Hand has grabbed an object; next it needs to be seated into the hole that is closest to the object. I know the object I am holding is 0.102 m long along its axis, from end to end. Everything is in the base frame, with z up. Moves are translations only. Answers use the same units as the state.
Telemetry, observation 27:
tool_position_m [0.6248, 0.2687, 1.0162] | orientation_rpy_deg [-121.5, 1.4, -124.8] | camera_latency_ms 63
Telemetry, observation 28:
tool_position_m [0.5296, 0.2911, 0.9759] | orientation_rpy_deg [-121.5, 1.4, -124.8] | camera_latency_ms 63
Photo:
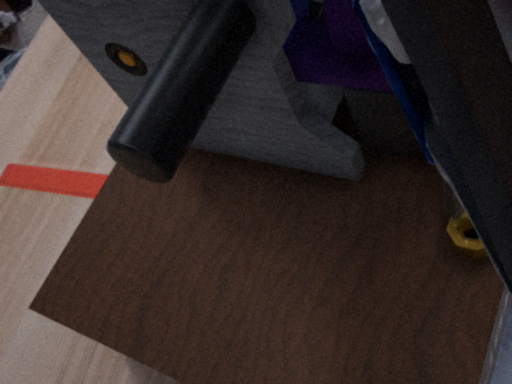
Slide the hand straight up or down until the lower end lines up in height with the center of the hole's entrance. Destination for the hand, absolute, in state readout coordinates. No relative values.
[0.5296, 0.2911, 0.9748]
